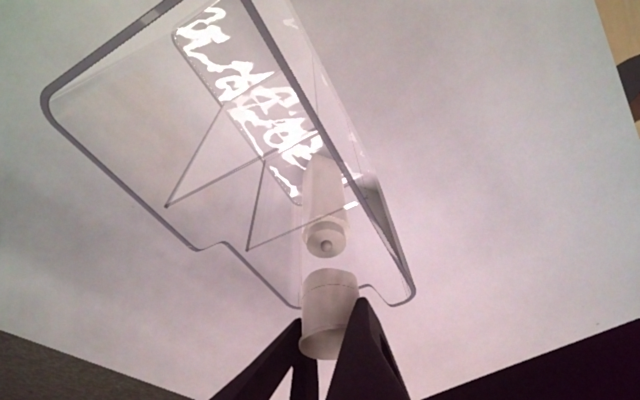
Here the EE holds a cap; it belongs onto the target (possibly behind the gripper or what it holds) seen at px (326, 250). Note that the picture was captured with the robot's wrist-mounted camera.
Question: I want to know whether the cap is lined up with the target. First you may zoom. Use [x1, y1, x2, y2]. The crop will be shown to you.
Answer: [250, 200, 420, 370]
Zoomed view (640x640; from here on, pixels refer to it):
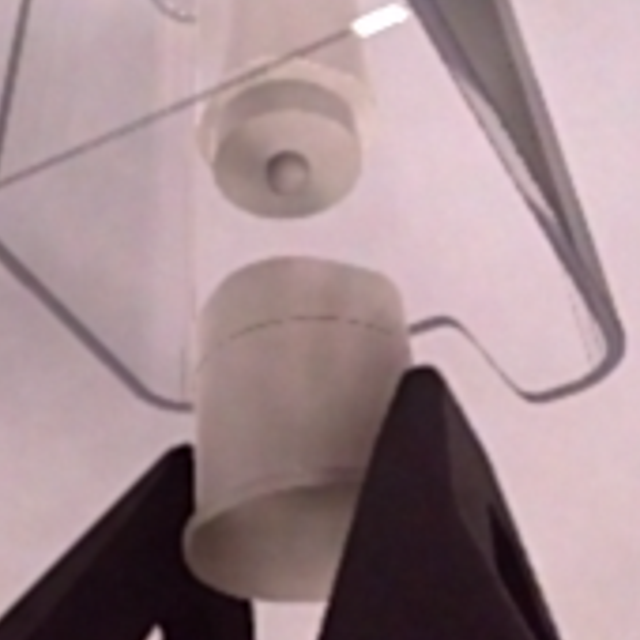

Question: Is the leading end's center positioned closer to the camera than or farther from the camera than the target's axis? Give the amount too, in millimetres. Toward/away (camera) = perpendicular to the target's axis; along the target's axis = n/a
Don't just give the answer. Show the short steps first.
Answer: Leading end at (298, 318), target at (289, 188)
Gap along the axis ≈ 17.8 mm
Pushed straight on, it lands at (289, 204)
Its miss has a component of 15.7 px farther from the camera
Scale that way ≈ 5.66 px/mm
Offset = 15.7 / 5.66 = 2.8 mm
Answer: Farther, 2.8 mm

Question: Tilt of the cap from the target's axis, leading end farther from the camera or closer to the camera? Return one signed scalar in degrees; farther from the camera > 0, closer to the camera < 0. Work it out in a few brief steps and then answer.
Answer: If it were straight, the cap would be seen about 51° from end-on
It's seen about 57° from end-on
Its tail end leans 57 - 51 = 6° farther from the camera, so its leading end points closer to the camera
Answer: -6

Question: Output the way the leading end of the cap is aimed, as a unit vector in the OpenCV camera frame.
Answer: [-0.06, -0.67, 0.74]
